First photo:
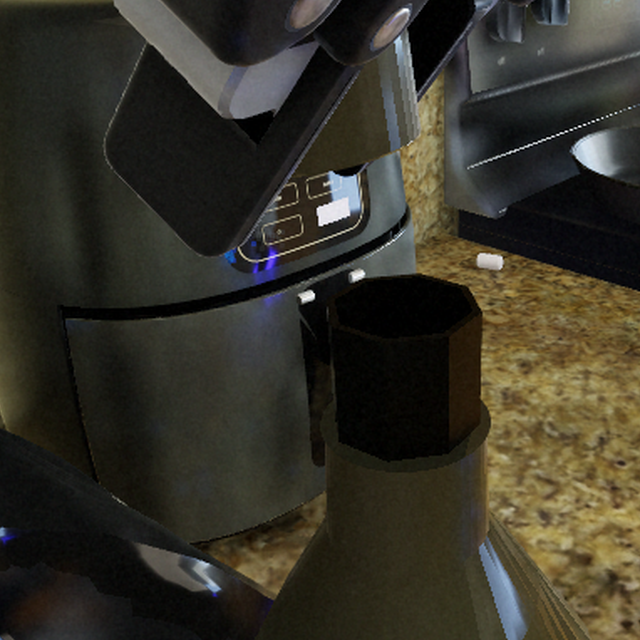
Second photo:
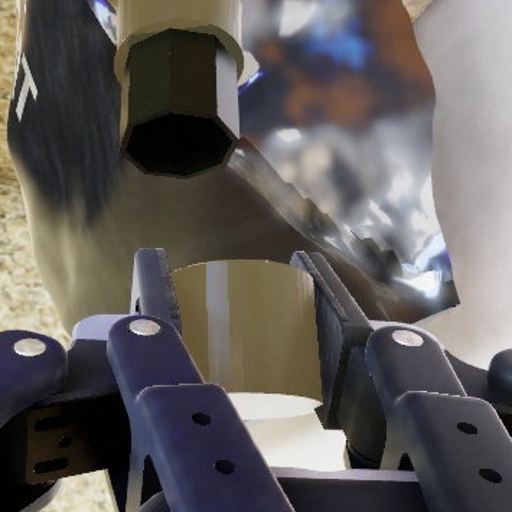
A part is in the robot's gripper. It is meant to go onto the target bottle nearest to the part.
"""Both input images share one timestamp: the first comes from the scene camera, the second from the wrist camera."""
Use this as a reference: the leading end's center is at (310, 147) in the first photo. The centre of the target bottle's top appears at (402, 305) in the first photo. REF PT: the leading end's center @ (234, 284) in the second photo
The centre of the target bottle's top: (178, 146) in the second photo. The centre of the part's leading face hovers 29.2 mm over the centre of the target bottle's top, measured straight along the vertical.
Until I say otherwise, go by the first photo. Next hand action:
Swing the part's back end 7° right and 2° toward the camera, pivoting on its leading end. Move the part 13 mm right and 7 mm away from the camera. Then slide it straight on.
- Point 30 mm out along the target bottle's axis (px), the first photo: (397, 127)
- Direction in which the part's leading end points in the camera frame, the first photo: [0.12, 0.90, 0.42]
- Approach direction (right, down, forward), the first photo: [0.00, 0.90, 0.44]
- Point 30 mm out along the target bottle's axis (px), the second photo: (178, 268)
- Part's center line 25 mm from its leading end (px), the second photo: (239, 405)
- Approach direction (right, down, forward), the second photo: [0.05, -0.87, 0.48]
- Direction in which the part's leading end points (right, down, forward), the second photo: [0.02, -0.93, 0.37]
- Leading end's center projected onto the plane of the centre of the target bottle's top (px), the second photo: (230, 168)
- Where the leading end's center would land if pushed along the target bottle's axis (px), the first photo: (323, 329)

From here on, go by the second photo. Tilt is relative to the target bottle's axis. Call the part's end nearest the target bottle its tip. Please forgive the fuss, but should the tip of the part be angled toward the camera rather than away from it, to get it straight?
No

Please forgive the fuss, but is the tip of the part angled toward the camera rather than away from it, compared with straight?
Yes
